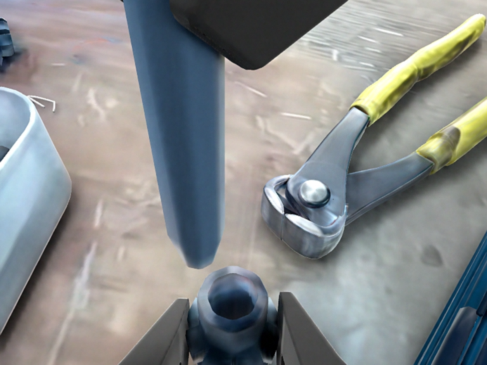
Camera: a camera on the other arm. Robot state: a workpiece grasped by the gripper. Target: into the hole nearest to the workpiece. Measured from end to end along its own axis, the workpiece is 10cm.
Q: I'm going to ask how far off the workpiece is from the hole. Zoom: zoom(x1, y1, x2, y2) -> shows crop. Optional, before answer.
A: zoom(90, 50, 390, 350)
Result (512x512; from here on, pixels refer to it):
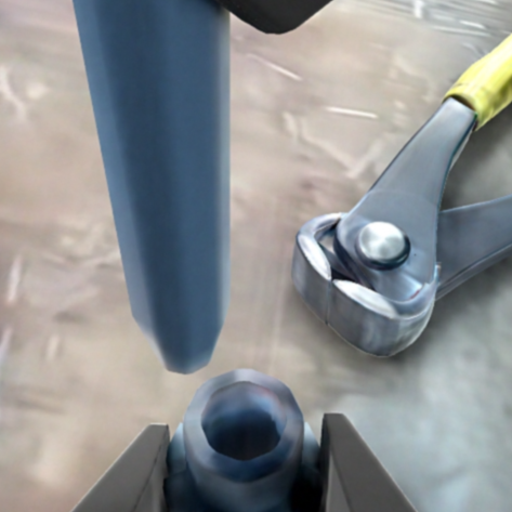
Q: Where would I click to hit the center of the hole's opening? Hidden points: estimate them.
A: (243, 419)
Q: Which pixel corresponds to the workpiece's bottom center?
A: (185, 348)
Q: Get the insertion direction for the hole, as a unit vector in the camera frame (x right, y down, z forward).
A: [-0.02, 0.63, 0.77]
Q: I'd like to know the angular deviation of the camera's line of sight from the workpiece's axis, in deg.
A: 31.3°
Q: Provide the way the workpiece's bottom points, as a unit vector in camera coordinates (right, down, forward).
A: [-0.02, 0.64, 0.77]
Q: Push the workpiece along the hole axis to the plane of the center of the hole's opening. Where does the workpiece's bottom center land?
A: (190, 395)
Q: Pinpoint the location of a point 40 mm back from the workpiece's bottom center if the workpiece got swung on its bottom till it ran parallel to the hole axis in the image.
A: (155, 72)
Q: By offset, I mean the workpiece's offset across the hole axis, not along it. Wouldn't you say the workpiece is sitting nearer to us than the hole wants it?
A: No
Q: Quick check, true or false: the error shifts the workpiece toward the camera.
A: False
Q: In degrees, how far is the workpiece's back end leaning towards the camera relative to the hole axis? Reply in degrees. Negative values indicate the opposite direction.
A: -0.6
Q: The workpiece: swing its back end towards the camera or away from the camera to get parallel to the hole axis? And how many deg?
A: towards, 0.6°
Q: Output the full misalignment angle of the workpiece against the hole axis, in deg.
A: 0.6°
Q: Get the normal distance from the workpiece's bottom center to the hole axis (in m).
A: 0.0075 m
